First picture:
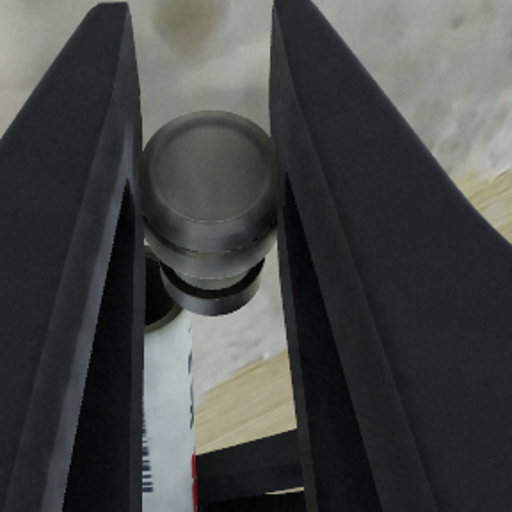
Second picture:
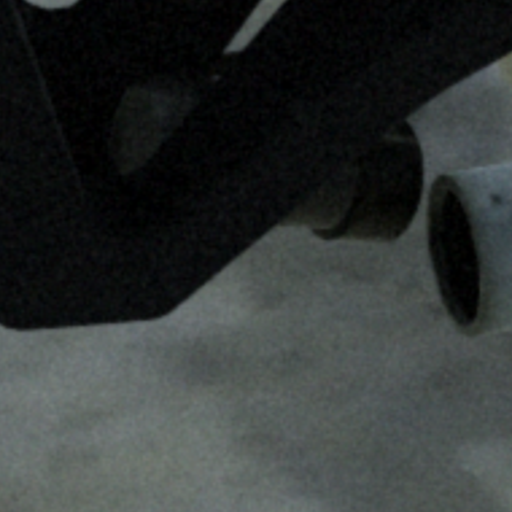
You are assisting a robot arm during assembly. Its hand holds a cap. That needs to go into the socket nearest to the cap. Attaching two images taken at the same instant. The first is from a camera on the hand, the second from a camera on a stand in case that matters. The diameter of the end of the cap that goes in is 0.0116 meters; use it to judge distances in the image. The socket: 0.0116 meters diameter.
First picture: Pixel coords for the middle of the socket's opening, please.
(127, 287)
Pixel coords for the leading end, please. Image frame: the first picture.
(212, 268)
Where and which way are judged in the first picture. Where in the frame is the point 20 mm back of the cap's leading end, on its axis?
(210, 191)
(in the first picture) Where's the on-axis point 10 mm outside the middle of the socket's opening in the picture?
(121, 225)
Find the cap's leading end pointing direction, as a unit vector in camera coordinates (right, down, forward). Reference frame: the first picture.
[-0.04, 0.51, 0.86]
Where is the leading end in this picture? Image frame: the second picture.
(389, 179)
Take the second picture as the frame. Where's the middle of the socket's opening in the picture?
(453, 257)
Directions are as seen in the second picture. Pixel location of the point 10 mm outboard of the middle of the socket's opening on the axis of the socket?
(344, 277)
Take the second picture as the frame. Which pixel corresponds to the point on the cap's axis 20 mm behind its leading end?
(186, 160)
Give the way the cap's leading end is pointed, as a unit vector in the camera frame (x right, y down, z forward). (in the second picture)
[0.84, -0.02, 0.55]
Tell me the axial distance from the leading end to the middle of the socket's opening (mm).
2.8 mm
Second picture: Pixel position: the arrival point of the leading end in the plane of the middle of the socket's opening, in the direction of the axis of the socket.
(419, 174)
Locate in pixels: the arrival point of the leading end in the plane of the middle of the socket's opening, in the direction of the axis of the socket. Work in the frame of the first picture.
(212, 285)
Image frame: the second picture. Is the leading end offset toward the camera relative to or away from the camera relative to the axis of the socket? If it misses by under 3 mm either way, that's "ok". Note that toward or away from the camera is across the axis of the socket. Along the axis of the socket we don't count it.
Away
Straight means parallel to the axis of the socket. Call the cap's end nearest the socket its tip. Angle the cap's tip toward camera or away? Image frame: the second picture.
toward
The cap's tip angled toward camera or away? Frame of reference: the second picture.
away
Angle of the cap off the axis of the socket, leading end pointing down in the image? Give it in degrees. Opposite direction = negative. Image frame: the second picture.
+12
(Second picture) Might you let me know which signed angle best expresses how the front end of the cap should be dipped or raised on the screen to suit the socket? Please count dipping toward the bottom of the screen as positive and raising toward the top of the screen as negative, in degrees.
-12°
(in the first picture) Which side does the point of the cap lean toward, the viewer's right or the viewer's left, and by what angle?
The viewer's right, 2°
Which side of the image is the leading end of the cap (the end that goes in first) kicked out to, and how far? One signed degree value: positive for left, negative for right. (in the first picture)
-2°
